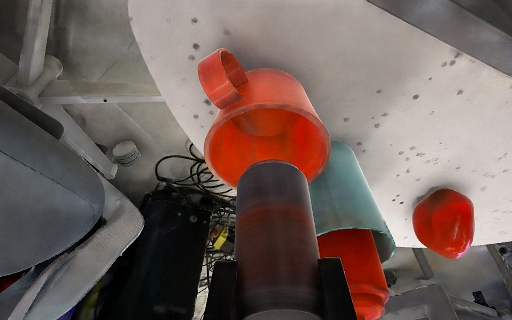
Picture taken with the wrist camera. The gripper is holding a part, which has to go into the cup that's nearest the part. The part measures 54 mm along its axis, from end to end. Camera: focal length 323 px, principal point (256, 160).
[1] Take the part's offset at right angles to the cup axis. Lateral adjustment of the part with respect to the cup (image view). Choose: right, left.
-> Left
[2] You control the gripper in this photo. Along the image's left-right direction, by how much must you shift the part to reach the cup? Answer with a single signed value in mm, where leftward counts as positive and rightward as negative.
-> +1.3 mm
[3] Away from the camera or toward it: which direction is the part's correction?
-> Away from the camera.
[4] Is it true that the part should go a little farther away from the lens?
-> Yes
